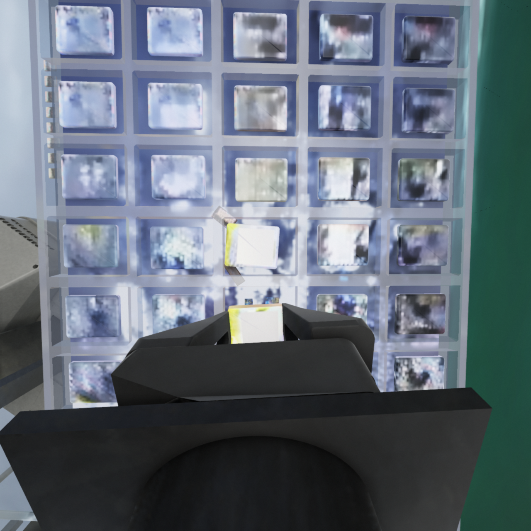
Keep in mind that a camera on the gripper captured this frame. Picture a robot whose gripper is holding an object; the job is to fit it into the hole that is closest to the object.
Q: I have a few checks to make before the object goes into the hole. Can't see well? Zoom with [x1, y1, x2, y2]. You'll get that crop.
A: [160, 210, 320, 370]
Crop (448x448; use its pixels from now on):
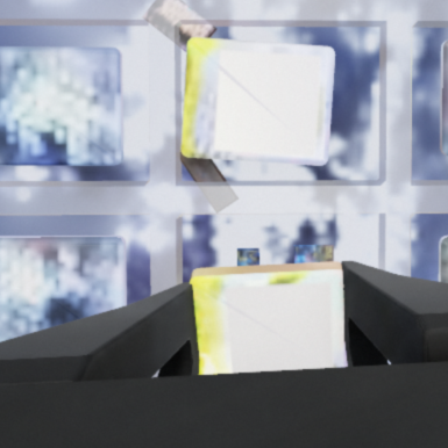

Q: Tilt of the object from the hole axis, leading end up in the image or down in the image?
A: up

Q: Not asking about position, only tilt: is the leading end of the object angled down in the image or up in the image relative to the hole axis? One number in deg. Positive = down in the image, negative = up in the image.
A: -16

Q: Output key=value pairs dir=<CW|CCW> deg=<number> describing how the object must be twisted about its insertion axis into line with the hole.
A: dir=CW deg=3

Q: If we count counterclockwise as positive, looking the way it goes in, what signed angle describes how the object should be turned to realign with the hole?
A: -3°

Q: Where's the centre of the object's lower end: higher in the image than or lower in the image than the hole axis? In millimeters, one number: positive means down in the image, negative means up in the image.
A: 4.0

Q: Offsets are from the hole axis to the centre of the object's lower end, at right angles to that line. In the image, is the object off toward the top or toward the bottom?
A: Bottom

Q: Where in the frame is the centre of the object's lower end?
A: (270, 317)

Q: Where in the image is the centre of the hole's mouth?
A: (281, 294)

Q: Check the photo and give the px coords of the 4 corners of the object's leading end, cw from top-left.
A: (190, 266), (344, 259), (346, 365), (200, 373)

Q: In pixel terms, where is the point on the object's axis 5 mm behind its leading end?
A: (270, 329)

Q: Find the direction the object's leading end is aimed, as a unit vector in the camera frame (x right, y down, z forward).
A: [-0.03, -0.32, 0.95]

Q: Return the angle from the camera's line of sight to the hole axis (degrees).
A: 13 degrees

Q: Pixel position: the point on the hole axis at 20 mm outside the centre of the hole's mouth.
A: (283, 318)

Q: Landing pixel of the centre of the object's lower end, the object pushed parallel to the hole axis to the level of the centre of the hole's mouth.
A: (270, 312)

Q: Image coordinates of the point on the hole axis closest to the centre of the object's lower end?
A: (281, 299)

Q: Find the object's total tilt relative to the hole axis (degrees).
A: 16 degrees
